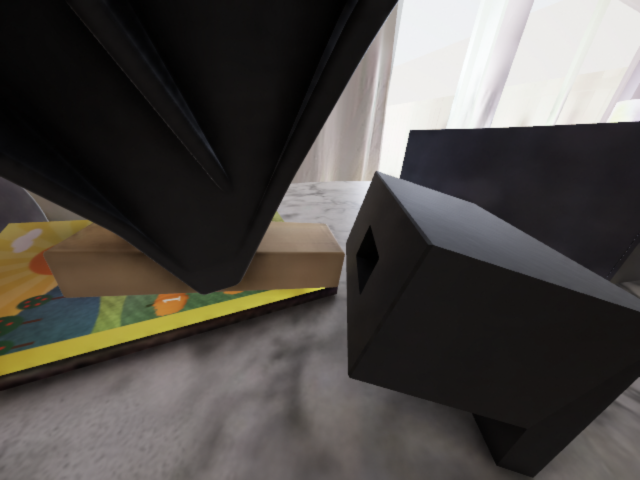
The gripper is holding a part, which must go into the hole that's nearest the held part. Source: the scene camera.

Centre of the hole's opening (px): [365, 256]
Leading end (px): [332, 252]
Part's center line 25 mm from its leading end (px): [264, 252]
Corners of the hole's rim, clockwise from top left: [370, 223], [379, 258], [359, 296], [356, 255]
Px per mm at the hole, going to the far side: 0.7
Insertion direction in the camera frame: [0.95, 0.30, 0.05]
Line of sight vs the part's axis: 72°
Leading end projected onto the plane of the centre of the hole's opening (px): [359, 261]
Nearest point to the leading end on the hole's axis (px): [336, 247]
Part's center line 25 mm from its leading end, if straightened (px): [269, 232]
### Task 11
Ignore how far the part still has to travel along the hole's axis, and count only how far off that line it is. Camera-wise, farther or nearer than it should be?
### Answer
Farther
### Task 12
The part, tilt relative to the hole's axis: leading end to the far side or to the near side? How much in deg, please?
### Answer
13° to the far side
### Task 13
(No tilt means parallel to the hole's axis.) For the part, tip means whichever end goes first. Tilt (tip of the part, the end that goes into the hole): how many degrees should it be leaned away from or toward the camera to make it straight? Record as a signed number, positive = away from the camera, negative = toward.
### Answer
-13°
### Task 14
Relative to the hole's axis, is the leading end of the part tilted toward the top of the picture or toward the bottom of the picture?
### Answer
Up
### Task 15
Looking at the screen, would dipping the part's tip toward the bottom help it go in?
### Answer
Yes
